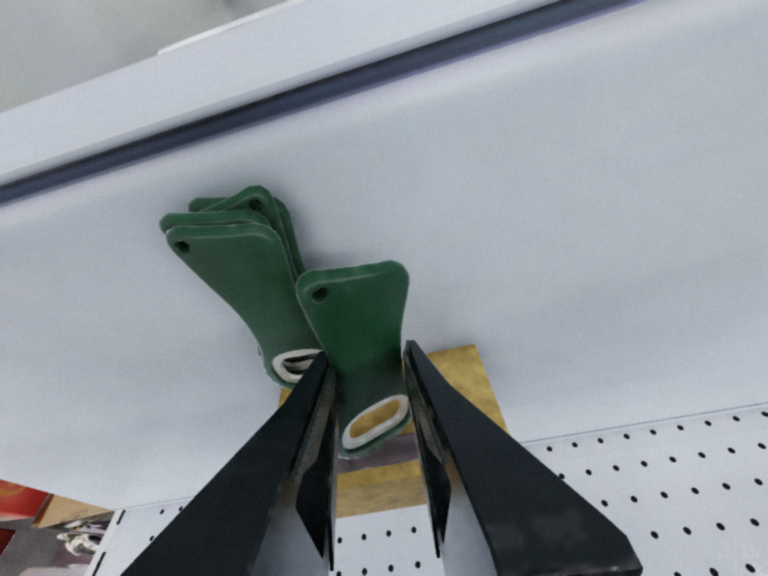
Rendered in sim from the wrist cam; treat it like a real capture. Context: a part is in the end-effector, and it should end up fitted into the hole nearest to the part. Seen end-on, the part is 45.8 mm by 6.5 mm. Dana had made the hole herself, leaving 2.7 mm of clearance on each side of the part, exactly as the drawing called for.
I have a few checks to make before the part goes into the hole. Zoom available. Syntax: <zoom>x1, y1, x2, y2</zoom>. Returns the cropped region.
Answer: <zoom>130, 200, 480, 550</zoom>
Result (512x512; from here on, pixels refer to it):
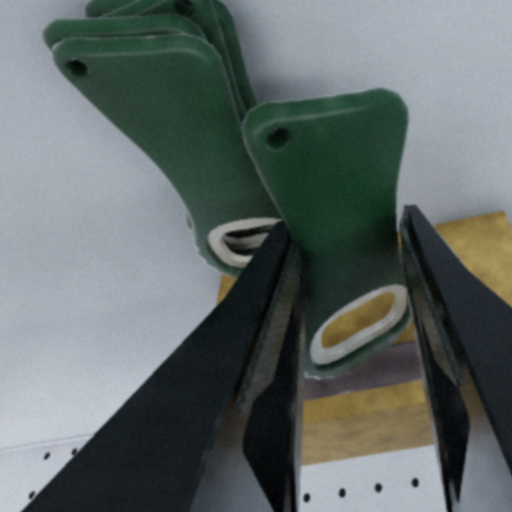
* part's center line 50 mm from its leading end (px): [349, 270]
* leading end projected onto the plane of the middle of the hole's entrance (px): [369, 366]
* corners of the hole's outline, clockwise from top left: [300, 363], [437, 338], [444, 373], [299, 399]
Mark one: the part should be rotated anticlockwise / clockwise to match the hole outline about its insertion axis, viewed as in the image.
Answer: clockwise
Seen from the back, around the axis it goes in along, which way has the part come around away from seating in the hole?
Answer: Counterclockwise
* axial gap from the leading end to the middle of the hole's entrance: 0.0081 m
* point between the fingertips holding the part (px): [353, 236]
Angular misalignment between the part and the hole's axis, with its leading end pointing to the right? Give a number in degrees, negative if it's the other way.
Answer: -9
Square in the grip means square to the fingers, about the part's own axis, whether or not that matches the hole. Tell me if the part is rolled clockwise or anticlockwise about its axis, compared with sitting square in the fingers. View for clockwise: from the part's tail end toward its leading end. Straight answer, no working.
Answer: anticlockwise
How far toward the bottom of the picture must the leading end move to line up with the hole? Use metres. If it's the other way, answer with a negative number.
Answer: 0.0007
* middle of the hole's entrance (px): [369, 368]
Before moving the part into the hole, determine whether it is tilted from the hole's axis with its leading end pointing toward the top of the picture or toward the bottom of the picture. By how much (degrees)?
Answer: down, 5 deg
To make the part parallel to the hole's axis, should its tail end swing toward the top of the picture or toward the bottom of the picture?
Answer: down
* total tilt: 11 deg
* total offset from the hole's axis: 0.0007 m
